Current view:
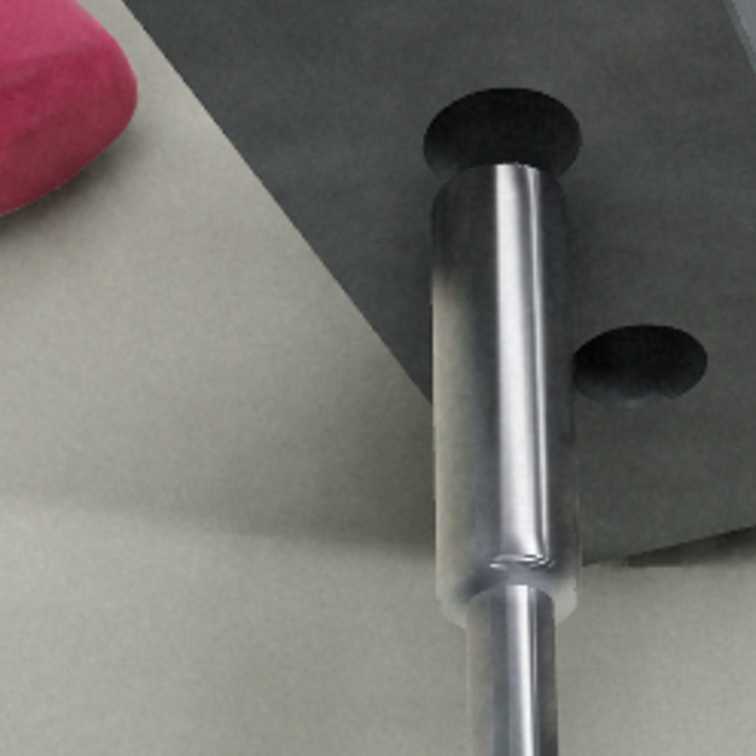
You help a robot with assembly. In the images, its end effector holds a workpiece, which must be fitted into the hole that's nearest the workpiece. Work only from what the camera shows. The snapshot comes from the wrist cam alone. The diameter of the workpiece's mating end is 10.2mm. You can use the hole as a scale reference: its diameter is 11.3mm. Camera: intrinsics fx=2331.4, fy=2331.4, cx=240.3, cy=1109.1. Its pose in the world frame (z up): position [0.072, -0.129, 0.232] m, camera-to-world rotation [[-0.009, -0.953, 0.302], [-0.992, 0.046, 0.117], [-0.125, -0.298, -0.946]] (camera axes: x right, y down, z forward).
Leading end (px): [499, 205]
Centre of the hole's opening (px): [502, 143]
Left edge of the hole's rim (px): [422, 148]
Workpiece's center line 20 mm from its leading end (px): [505, 438]
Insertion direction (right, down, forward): [0.02, -0.95, 0.30]
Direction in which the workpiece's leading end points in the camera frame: [0.01, -0.95, 0.30]

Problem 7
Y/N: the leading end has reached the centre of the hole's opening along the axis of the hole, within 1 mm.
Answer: Yes
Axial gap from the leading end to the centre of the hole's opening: 0.02 cm
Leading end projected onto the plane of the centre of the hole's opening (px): [499, 203]

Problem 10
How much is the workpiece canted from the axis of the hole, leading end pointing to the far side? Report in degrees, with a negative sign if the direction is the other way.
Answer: 0

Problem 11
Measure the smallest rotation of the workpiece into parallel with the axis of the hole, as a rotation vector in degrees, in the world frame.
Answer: [0, 0, -1]

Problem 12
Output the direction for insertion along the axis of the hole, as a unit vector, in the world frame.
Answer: [1.00, -0.03, 0.00]

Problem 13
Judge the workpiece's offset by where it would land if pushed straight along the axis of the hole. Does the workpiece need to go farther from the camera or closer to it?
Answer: Closer to the camera, by 6.4 mm.

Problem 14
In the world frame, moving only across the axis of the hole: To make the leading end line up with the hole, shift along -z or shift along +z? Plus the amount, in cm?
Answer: +z, 0.64 cm
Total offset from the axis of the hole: 0.64 cm
